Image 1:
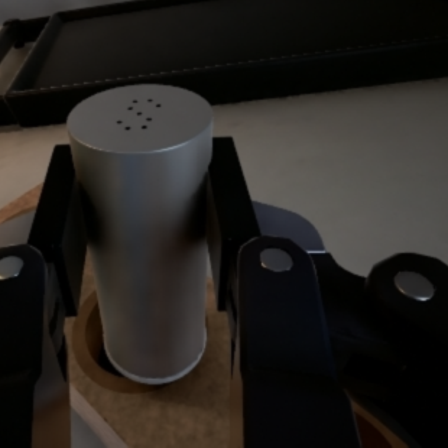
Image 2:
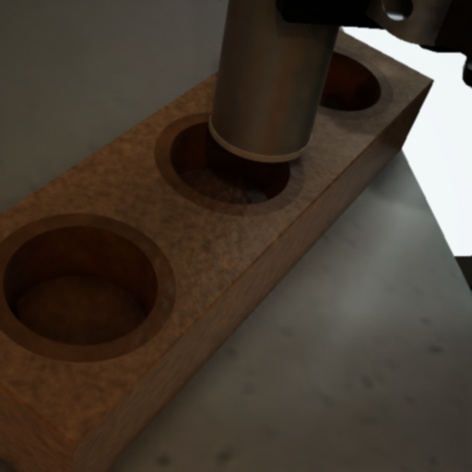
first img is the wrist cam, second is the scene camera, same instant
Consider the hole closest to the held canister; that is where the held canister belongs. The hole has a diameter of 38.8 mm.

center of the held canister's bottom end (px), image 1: (154, 335)
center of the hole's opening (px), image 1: (139, 324)
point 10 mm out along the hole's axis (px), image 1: (134, 306)
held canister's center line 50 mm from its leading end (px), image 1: (146, 217)
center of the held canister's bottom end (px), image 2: (259, 131)
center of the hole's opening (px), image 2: (230, 160)
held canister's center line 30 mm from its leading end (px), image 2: (277, 46)
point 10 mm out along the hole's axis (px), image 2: (237, 136)
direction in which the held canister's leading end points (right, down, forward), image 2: [-0.15, 0.73, 0.66]
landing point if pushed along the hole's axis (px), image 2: (254, 148)
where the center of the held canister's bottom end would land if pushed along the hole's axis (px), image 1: (157, 347)

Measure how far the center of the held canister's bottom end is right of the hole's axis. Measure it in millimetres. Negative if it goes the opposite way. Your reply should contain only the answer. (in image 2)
6.4

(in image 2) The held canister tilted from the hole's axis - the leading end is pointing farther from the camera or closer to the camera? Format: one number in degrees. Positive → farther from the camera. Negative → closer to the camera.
-4.1

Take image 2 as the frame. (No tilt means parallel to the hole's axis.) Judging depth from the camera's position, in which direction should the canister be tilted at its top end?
Toward the camera's position

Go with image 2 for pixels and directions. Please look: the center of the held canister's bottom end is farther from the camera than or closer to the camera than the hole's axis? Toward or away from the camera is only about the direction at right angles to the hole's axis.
farther

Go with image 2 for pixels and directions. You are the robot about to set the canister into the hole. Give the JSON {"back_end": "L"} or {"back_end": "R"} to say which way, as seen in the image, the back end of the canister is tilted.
{"back_end": "L"}

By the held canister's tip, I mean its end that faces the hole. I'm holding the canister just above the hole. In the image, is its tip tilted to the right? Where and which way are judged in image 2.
Yes
